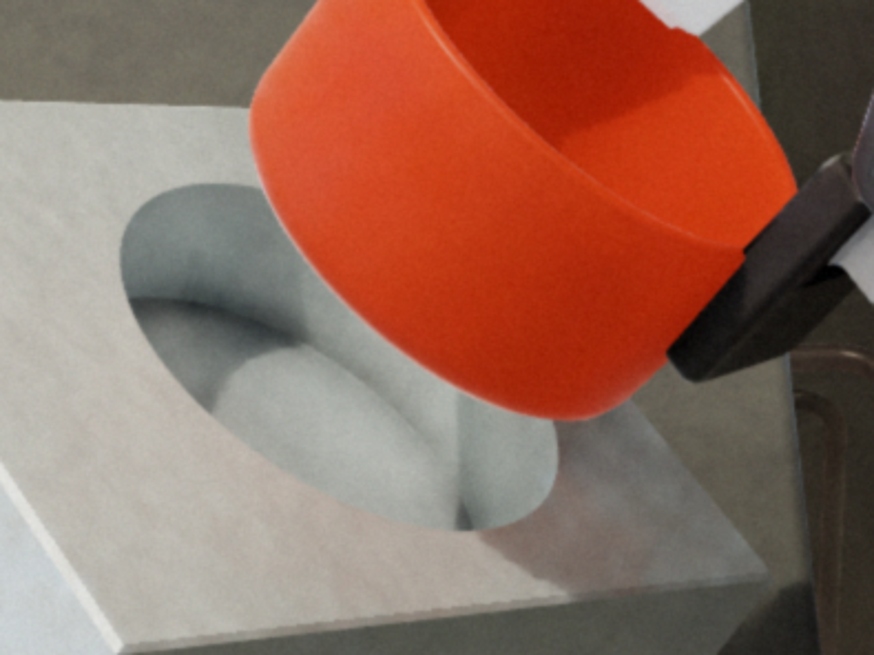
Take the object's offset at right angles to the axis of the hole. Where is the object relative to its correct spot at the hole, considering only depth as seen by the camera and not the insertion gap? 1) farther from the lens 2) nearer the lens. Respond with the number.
2
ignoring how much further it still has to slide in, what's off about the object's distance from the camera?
it's too close
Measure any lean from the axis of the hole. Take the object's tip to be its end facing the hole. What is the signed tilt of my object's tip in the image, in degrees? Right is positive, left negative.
-7°
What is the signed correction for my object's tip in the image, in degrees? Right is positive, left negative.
7°
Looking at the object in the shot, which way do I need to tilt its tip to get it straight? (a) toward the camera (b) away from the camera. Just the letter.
b
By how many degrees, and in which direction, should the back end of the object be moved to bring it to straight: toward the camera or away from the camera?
3°, toward the camera
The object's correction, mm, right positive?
-2.3 mm
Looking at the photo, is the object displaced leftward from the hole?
No
